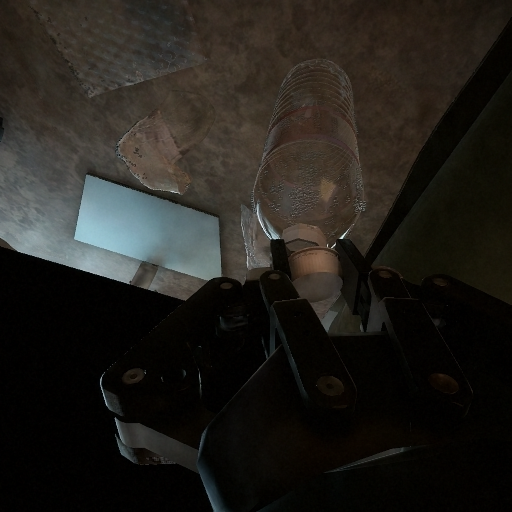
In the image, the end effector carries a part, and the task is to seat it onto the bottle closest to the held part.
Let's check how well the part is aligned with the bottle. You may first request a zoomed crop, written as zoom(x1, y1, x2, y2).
zoom(250, 230, 360, 340)
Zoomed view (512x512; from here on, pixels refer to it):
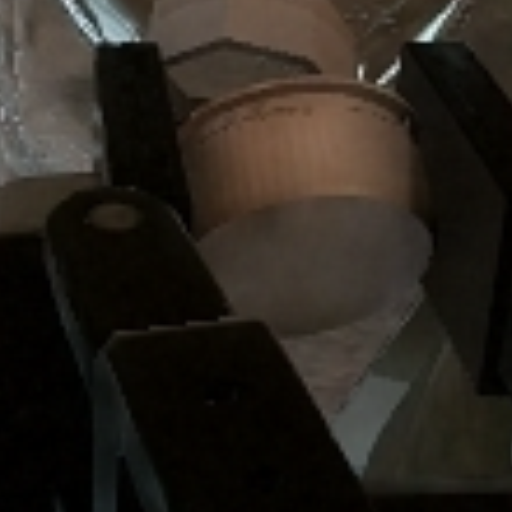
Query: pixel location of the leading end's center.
(282, 164)
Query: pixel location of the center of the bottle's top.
(237, 118)
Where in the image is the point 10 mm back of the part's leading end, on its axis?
(300, 240)
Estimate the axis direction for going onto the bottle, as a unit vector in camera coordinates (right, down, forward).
[0.16, -0.74, 0.66]
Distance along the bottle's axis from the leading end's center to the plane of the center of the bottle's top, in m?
0.0058 m
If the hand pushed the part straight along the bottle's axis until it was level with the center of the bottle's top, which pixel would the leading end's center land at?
(284, 124)
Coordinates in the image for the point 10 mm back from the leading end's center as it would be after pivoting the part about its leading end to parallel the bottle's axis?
(277, 237)
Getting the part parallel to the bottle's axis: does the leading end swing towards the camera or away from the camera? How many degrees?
Away, 3.7°
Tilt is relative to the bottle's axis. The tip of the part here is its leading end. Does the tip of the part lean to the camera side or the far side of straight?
It leans to the camera side, by 3.7°.
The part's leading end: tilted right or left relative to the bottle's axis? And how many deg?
Left, 14.1°
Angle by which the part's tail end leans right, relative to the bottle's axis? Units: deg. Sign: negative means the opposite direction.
14.1
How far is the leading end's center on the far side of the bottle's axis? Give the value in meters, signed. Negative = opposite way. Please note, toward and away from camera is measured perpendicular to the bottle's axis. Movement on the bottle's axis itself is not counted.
0.0003
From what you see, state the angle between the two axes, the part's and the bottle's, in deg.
14.6°
